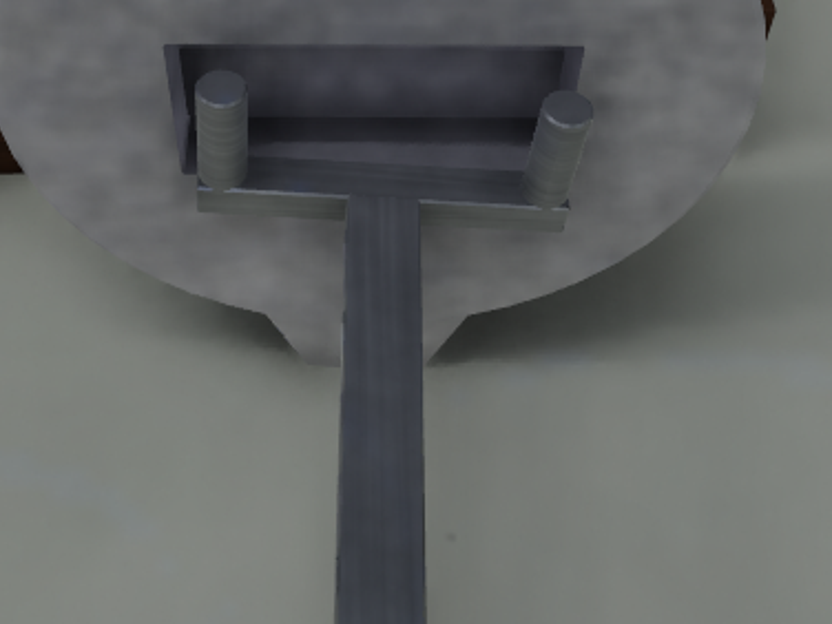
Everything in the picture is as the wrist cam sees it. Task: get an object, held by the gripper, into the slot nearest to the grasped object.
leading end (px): [387, 135]
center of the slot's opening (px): [371, 113]
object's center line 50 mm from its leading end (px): [386, 510]
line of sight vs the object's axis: 48°
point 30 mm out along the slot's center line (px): [372, 313]
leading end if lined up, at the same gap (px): [371, 135]
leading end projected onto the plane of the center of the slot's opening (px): [387, 113]

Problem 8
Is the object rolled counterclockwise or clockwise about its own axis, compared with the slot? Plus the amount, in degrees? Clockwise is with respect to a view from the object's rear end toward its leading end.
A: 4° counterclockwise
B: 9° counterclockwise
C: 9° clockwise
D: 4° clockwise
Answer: D

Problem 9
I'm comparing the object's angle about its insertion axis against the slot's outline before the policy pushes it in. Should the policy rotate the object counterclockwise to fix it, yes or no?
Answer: Yes.

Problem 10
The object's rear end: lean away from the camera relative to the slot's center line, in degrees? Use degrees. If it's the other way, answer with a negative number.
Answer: 0

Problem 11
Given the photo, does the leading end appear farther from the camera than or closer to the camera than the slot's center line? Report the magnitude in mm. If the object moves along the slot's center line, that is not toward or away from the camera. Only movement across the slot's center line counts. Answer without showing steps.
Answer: farther, 0.1 mm

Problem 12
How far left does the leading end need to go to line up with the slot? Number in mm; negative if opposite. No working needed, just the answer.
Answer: 1.9

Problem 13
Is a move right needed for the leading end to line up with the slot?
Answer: no

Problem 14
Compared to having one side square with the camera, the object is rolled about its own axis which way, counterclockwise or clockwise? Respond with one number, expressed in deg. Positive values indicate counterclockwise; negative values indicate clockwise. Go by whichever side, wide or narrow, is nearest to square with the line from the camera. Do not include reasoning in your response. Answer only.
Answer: -5

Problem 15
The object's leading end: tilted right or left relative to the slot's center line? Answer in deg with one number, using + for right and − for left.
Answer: 1

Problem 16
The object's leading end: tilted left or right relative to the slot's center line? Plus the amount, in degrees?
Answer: right, 1°
